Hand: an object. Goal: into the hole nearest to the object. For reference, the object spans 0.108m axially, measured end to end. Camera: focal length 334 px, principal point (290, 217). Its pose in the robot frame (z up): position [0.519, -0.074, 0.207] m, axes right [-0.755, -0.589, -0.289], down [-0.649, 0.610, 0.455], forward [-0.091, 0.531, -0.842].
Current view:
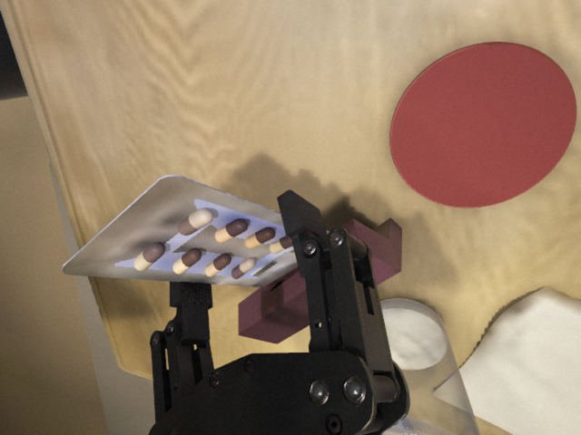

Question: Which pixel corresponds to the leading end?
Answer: (303, 263)
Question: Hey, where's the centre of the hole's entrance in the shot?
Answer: (301, 267)
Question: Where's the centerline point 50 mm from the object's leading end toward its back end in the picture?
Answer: (242, 252)
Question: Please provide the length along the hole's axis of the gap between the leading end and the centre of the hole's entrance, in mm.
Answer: 8.1 mm
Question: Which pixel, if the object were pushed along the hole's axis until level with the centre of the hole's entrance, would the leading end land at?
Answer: (314, 268)
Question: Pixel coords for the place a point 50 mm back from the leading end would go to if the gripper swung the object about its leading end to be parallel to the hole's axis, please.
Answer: (225, 230)
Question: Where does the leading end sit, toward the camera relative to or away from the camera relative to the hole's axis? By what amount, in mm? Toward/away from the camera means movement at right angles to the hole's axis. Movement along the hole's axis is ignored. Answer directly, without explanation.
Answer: toward, 11.2 mm
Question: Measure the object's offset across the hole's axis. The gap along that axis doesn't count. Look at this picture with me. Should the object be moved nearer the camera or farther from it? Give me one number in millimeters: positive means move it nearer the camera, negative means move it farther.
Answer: -11.2 mm
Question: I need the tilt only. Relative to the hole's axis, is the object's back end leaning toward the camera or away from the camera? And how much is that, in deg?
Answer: toward, 20 degrees
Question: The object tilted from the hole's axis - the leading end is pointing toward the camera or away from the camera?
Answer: away
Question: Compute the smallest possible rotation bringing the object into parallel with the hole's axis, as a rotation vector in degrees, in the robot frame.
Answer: [-3, 19, 9]
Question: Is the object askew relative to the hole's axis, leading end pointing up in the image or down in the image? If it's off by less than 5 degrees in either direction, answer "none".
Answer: up
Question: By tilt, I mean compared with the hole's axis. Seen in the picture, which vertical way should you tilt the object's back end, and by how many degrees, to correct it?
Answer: Up, 7°
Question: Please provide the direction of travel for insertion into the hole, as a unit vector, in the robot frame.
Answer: [-0.86, 0.08, -0.50]
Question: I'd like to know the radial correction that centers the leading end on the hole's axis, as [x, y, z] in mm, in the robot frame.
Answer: [3.9, 9.4, -5.3]
